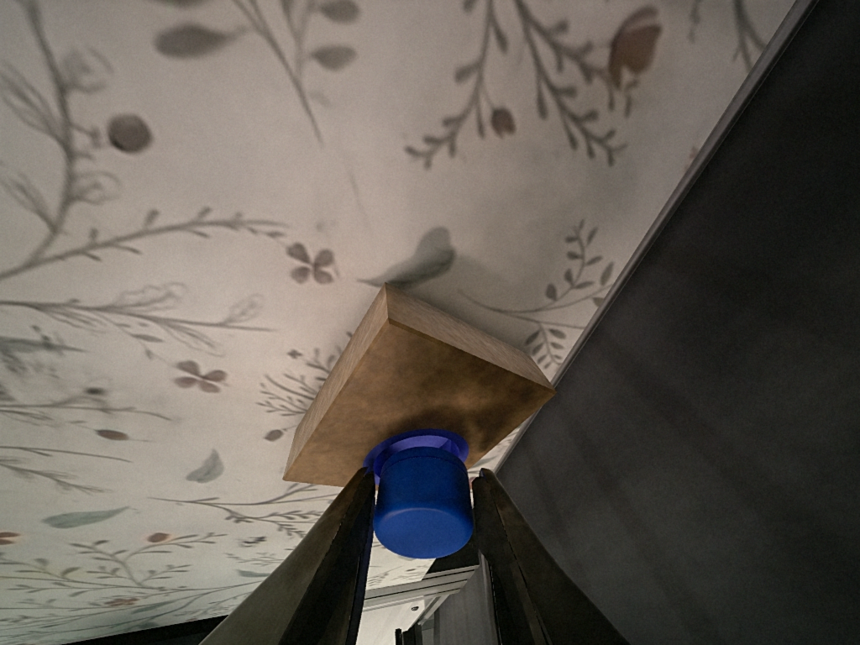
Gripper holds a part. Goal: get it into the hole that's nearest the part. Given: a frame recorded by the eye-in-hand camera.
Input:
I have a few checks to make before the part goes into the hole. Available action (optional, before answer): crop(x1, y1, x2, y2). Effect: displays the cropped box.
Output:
crop(350, 410, 520, 580)
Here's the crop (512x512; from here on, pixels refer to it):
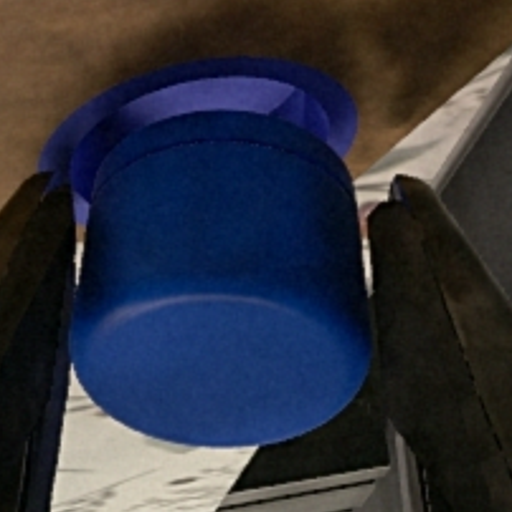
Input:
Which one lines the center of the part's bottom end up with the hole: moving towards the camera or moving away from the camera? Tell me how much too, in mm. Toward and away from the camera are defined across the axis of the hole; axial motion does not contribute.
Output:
away, 1.5 mm
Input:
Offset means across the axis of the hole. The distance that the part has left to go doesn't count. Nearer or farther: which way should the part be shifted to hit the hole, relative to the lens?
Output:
Farther
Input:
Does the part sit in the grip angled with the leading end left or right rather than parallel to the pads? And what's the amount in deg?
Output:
left, 0.7°
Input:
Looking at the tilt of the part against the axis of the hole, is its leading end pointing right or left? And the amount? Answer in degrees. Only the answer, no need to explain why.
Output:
right, 9.7°
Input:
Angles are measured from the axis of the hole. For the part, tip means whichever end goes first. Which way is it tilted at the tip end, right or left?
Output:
right
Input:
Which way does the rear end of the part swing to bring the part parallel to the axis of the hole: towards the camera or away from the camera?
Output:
away
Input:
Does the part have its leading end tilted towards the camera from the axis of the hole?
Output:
no
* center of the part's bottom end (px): (224, 200)
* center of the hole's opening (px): (202, 155)
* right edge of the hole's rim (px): (329, 129)
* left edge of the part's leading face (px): (94, 207)
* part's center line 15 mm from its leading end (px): (220, 346)
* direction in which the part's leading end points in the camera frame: [0.00, -0.41, 0.91]
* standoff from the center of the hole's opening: 6.4 mm
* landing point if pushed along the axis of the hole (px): (215, 146)
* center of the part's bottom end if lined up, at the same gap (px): (210, 209)
